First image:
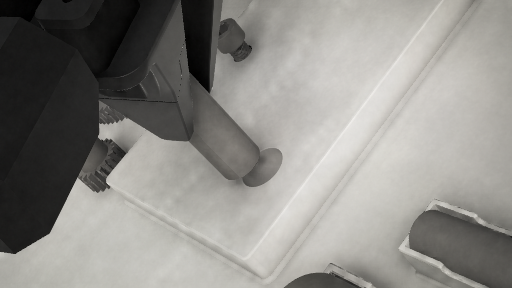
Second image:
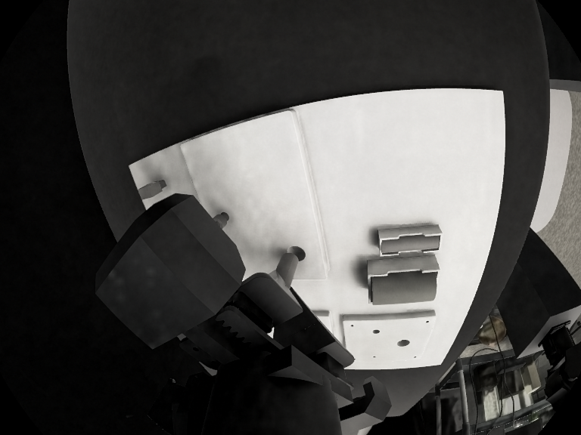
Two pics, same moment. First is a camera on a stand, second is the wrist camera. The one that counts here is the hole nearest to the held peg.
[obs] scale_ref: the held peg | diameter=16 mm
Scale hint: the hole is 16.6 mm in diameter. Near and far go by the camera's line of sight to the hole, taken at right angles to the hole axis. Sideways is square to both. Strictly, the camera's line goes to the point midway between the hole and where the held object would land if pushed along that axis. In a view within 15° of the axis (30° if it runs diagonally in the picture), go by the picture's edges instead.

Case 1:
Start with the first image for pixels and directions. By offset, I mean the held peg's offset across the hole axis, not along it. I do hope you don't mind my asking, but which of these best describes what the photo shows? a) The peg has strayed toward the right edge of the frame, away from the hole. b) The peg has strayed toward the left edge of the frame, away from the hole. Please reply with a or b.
b
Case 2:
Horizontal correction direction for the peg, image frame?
right
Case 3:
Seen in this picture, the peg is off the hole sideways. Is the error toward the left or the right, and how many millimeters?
Toward the left, 4.0 mm
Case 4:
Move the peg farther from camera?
No
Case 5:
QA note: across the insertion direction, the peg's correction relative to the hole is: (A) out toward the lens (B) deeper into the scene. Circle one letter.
A
